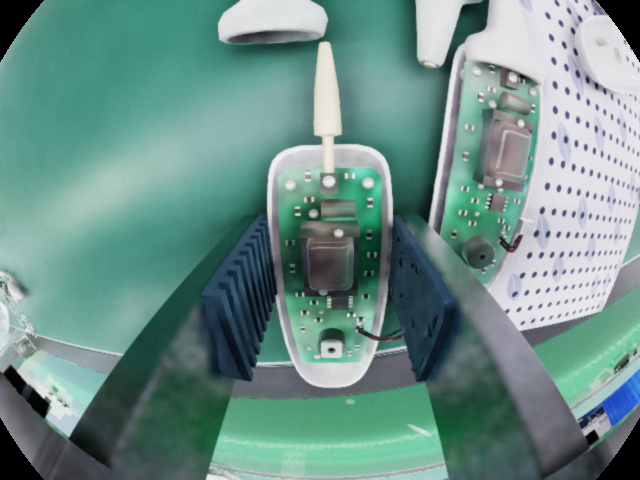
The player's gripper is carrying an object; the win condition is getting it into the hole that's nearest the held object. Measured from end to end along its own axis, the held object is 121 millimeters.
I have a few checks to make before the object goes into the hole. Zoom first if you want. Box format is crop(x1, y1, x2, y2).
crop(200, 0, 510, 310)
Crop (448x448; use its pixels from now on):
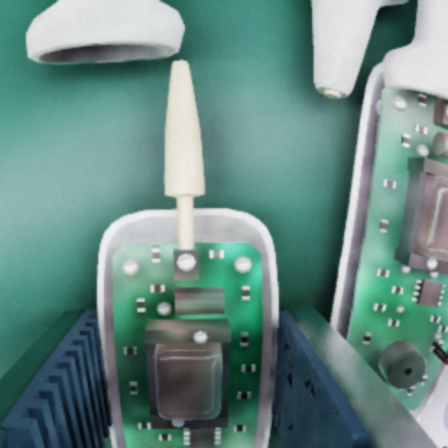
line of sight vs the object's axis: 67°
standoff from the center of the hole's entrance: 0.9 mm
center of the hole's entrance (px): (101, 53)
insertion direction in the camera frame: [0.05, -0.89, -0.46]
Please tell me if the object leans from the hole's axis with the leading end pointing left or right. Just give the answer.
left
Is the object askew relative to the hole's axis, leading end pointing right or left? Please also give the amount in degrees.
left, 4°
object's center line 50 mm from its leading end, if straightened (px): (166, 325)
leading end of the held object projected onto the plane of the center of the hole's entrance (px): (180, 58)
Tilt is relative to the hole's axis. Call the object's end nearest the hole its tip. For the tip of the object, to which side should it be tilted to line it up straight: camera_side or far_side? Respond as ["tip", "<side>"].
["tip", "camera_side"]
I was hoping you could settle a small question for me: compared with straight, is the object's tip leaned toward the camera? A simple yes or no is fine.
No
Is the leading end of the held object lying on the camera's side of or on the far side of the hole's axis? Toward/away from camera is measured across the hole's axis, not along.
far side
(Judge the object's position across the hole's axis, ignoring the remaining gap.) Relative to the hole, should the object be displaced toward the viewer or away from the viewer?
Toward the viewer
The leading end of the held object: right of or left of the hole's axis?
right
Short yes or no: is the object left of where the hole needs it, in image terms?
No
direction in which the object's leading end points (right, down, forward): [-0.03, -0.93, -0.36]
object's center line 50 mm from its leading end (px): (188, 335)
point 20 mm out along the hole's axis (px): (96, 163)
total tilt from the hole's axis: 8°
